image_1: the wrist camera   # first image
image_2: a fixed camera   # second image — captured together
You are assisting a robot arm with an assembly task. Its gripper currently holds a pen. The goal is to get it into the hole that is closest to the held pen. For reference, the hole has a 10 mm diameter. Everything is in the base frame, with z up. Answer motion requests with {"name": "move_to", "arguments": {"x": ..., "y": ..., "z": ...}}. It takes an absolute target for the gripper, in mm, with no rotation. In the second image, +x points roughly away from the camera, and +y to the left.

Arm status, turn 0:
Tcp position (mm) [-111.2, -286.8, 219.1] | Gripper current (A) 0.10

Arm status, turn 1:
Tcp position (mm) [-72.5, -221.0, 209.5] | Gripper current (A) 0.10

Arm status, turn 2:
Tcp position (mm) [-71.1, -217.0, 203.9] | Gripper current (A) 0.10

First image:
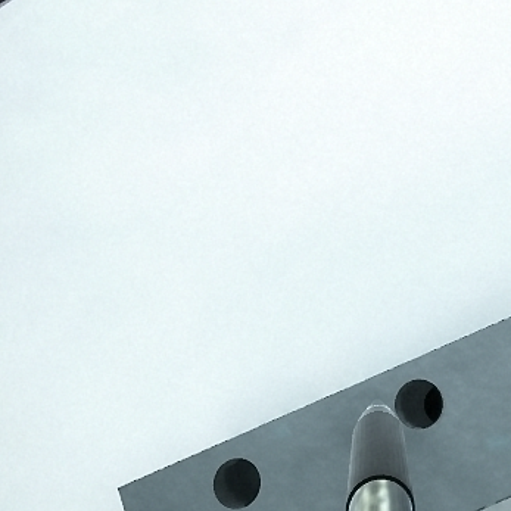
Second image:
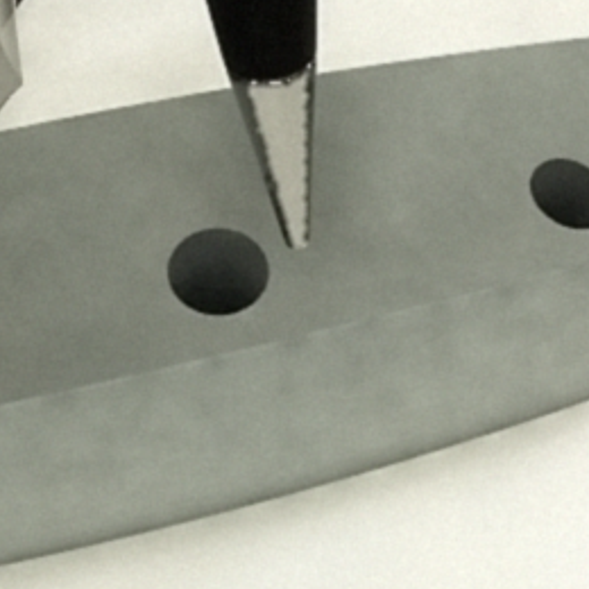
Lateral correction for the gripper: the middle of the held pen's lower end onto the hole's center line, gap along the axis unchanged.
{"name": "move_to", "arguments": {"x": -70.8, "y": -209.7, "z": 203.9}}
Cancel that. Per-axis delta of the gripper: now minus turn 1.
[1.4, 4.0, -5.6]
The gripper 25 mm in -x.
{"name": "move_to", "arguments": {"x": -96.1, "y": -217.0, "z": 203.9}}
